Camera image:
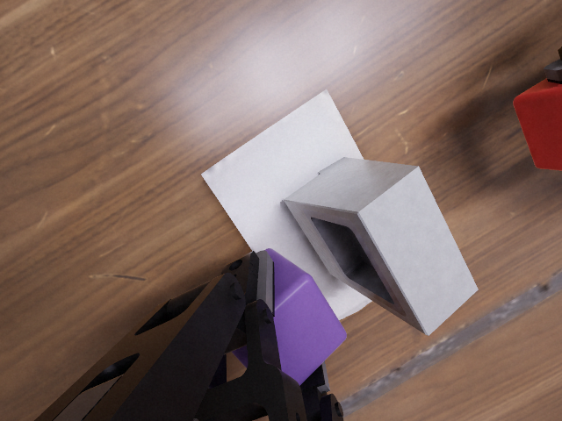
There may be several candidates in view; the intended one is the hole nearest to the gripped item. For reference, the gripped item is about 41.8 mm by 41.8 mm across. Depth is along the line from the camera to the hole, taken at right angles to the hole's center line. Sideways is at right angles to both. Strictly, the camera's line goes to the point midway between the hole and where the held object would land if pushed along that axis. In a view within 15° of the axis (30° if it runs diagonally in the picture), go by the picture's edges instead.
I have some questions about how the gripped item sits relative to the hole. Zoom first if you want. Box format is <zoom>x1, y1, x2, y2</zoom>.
<zoom>210, 170, 440, 400</zoom>
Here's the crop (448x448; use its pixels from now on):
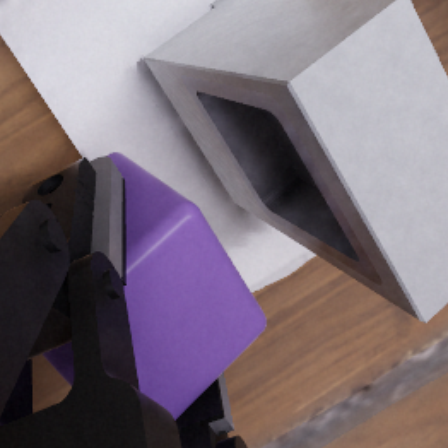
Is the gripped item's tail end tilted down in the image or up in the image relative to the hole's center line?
down
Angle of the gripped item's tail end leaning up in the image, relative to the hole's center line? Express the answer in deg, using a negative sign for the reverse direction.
-3
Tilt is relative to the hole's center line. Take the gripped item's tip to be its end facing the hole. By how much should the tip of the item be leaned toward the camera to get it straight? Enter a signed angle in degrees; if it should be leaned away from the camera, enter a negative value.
3°
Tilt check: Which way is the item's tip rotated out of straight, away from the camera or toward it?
The tip is rotated 3° away from the camera.
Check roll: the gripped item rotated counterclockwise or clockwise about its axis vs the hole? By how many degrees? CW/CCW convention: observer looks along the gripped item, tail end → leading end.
10° clockwise
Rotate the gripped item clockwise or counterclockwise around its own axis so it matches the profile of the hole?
counterclockwise
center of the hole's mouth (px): x=269, y=168
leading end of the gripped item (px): x=189, y=229
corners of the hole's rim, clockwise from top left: x=193, y=90, x=274, y=112, x=363, y=265, x=266, y=208
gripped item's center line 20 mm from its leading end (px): x=128, y=284
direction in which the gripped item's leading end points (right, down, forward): [0.76, -0.59, 0.27]
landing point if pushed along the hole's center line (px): x=267, y=167
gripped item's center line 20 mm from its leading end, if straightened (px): x=125, y=280
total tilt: 5°
